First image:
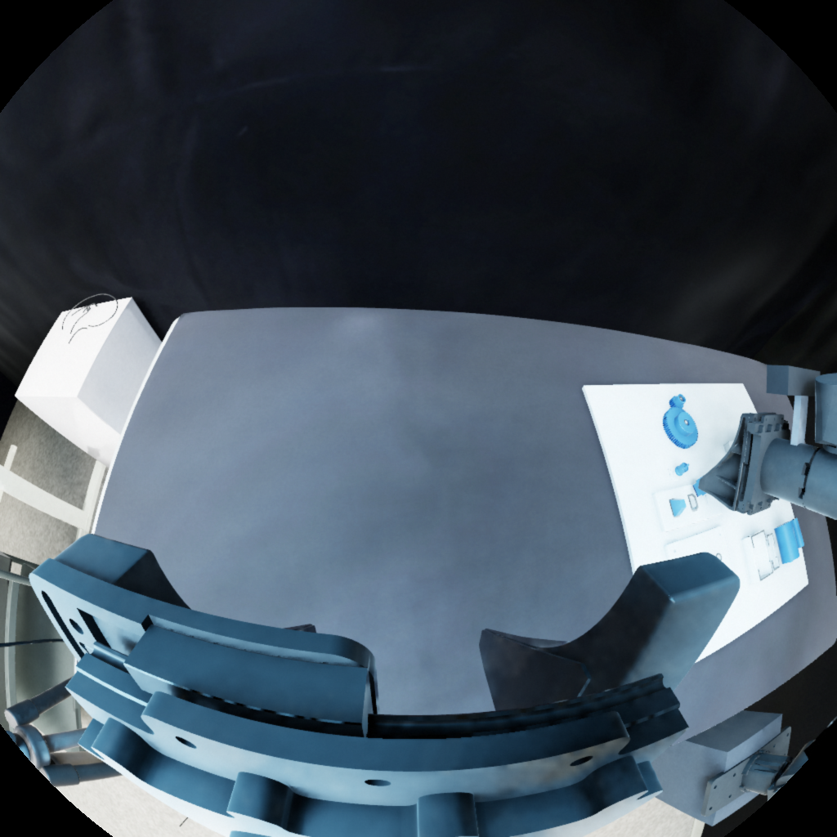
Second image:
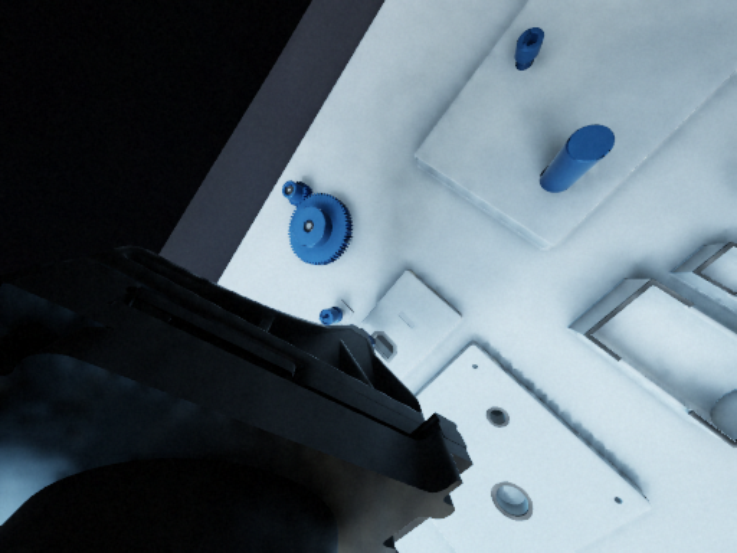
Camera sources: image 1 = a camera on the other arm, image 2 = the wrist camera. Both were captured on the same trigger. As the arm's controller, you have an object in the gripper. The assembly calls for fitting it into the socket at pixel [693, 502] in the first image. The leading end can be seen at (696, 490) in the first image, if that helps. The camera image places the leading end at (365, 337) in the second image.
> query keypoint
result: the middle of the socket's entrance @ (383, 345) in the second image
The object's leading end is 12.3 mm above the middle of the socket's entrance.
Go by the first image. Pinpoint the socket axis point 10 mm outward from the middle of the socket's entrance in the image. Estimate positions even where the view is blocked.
(698, 499)
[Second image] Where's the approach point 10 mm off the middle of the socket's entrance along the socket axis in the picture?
(378, 348)
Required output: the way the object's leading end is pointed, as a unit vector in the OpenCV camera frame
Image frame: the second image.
[0.42, 0.07, 0.91]
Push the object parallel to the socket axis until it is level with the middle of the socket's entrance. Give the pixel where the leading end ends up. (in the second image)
(372, 333)
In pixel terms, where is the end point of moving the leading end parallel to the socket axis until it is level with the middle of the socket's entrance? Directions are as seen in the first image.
(690, 493)
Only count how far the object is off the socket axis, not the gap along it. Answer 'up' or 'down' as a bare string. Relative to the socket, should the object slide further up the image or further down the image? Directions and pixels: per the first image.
down
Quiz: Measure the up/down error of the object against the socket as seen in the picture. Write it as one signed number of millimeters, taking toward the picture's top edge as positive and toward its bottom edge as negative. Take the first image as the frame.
+12 mm
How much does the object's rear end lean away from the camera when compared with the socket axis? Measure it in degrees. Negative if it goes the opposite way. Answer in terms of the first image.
2
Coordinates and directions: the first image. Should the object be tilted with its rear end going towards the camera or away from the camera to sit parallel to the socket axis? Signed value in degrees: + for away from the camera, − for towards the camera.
-2
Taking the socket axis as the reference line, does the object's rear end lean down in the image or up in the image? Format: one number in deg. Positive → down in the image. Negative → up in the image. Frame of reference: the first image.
-3
